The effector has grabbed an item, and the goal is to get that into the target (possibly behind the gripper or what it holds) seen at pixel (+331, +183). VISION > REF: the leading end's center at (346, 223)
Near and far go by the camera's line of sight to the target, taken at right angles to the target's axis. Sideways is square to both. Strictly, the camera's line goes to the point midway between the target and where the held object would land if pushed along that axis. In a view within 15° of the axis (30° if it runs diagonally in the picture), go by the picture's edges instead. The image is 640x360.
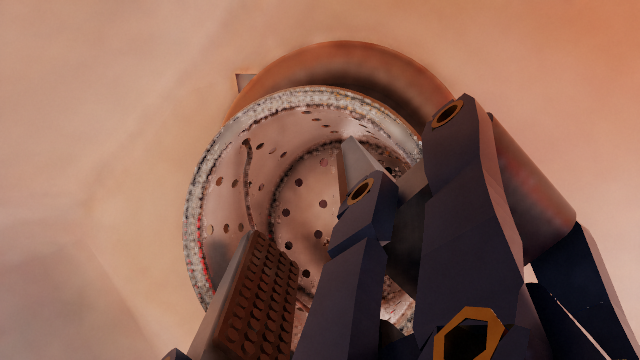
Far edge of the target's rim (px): (238, 219)
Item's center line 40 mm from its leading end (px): (304, 228)
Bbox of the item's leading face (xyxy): [268, 138, 435, 312]
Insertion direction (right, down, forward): [0.32, -0.05, 0.95]
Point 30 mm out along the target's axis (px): (305, 188)
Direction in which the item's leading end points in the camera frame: [0.35, 0.06, 0.94]
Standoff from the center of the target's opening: 1.5 cm
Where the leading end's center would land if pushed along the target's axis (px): (356, 218)

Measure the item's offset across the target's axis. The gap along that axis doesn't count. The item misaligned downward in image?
Yes

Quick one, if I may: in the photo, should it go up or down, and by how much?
Up, 17 mm

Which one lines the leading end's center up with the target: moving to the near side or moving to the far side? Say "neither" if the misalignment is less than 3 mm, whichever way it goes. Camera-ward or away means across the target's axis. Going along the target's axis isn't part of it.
Far side

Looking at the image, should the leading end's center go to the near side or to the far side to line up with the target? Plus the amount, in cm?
Far side, 0.5 cm

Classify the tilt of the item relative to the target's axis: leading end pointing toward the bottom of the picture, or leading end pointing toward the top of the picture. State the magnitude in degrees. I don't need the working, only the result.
Down, 7°

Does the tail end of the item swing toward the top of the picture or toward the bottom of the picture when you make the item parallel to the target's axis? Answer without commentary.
Down
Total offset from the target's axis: 1.7 cm
